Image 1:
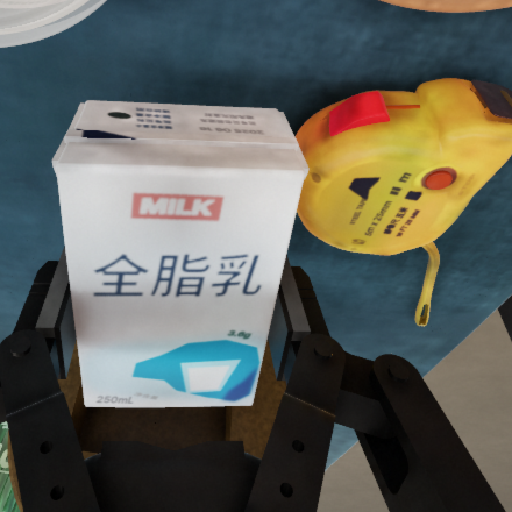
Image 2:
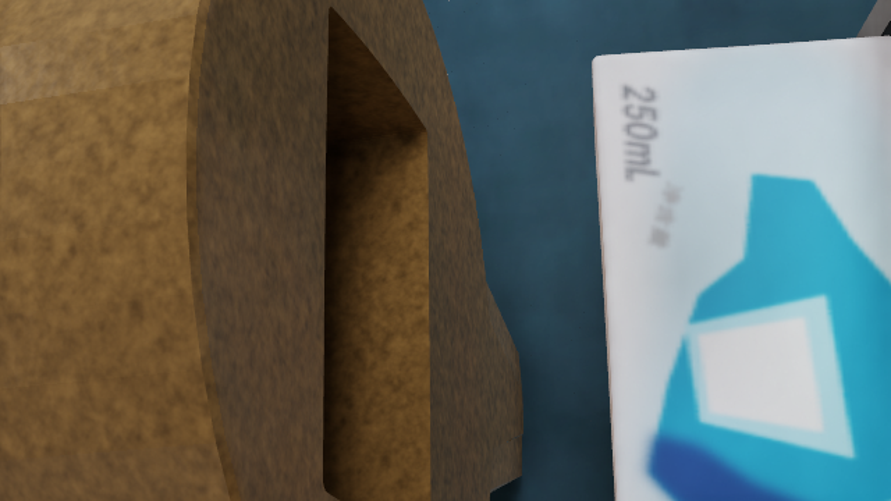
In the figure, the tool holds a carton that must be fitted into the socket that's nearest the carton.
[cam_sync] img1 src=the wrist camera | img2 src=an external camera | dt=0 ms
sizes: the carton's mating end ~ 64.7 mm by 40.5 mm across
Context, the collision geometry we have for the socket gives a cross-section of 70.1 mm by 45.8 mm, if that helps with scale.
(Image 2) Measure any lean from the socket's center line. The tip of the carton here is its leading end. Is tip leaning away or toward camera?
toward
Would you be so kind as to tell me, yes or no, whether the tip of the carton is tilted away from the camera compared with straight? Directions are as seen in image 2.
No
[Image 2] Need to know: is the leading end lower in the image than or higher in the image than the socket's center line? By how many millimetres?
7.6 mm lower
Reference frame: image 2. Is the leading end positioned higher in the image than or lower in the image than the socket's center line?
lower
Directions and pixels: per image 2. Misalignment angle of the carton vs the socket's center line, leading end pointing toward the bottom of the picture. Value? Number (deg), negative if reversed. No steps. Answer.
-3
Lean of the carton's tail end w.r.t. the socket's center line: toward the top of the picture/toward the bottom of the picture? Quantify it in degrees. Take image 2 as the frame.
3° down
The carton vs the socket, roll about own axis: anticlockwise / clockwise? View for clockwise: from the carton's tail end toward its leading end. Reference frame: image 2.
anticlockwise
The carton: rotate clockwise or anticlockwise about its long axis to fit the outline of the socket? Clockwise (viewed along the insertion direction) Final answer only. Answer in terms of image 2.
clockwise
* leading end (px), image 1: [170, 359]
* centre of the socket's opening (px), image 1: [154, 400]
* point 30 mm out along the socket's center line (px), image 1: [153, 373]
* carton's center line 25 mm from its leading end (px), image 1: [173, 319]
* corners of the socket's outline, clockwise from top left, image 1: [92, 341], [234, 359], [228, 471], [61, 448]
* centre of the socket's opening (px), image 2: [381, 282]
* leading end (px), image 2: [604, 312]
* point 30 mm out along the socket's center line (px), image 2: [584, 260]
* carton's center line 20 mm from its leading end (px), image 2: [747, 304]
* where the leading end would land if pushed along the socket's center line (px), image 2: [394, 333]
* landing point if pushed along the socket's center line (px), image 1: [170, 389]
